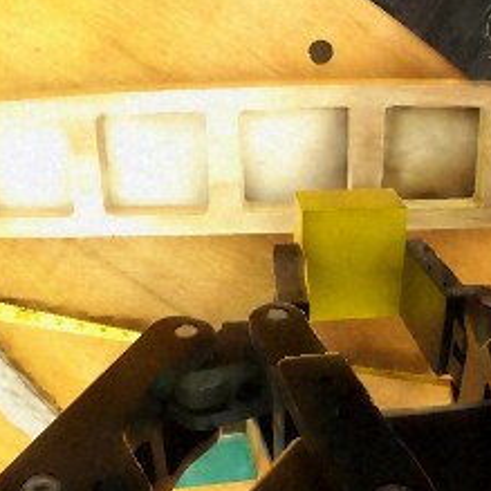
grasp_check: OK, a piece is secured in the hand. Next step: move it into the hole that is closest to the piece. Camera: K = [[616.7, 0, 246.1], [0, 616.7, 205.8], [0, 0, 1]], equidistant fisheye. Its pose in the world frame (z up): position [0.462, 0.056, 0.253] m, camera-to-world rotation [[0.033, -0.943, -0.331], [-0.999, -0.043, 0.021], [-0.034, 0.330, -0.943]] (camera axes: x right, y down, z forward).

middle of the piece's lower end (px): [342, 242]
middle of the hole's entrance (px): [295, 161]
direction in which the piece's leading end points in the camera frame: [-0.04, -0.32, 0.95]
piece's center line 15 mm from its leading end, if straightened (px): [348, 264]
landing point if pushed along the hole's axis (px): [328, 193]
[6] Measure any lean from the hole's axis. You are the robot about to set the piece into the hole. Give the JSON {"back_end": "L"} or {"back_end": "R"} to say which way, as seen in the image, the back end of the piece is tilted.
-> {"back_end": "R"}
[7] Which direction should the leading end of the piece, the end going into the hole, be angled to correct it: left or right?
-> right
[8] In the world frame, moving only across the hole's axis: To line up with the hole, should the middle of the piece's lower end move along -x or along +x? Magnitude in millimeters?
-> +x, 11.2 mm
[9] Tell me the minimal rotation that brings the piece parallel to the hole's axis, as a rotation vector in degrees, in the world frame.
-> [-4, -1, 0]
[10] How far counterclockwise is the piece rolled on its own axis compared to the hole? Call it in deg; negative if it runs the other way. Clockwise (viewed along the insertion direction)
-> -1
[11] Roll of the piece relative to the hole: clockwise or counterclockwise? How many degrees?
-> clockwise, 1°
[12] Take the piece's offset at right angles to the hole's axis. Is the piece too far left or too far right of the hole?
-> right
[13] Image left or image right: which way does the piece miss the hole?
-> Image right
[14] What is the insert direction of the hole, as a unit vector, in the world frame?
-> [0.00, 0.00, -1.00]
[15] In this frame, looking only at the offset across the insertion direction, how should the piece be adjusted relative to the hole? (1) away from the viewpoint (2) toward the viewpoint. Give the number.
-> 2
